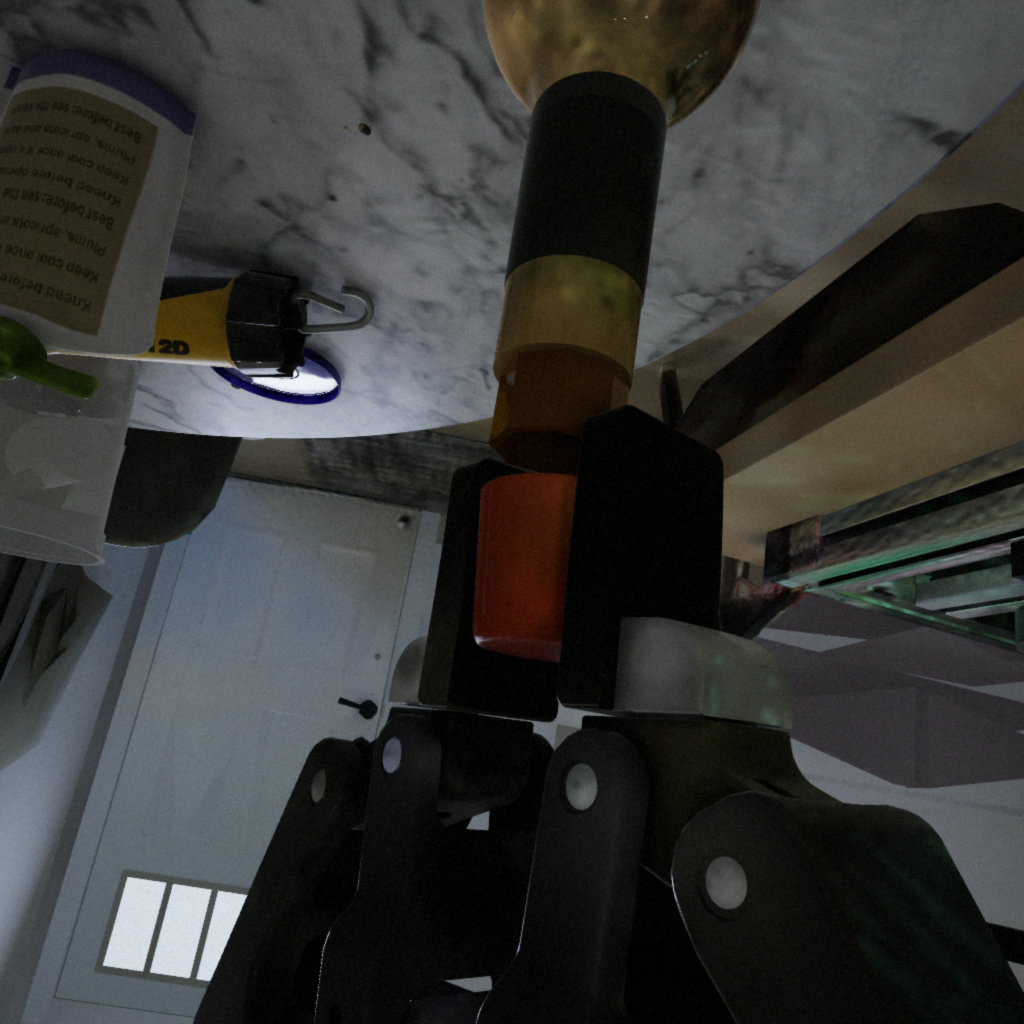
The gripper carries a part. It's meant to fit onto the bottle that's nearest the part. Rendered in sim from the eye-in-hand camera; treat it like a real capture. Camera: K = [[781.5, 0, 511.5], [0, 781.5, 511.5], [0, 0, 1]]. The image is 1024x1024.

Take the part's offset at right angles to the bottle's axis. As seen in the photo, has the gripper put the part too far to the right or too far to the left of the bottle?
It has put it too far to the right.

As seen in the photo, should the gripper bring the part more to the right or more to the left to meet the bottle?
It should bring it more to the left.

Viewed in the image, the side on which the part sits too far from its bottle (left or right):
Right

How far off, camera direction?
1 mm too far from the camera.

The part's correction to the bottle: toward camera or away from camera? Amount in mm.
Toward camera, 1 mm.

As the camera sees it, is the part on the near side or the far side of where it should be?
the far side
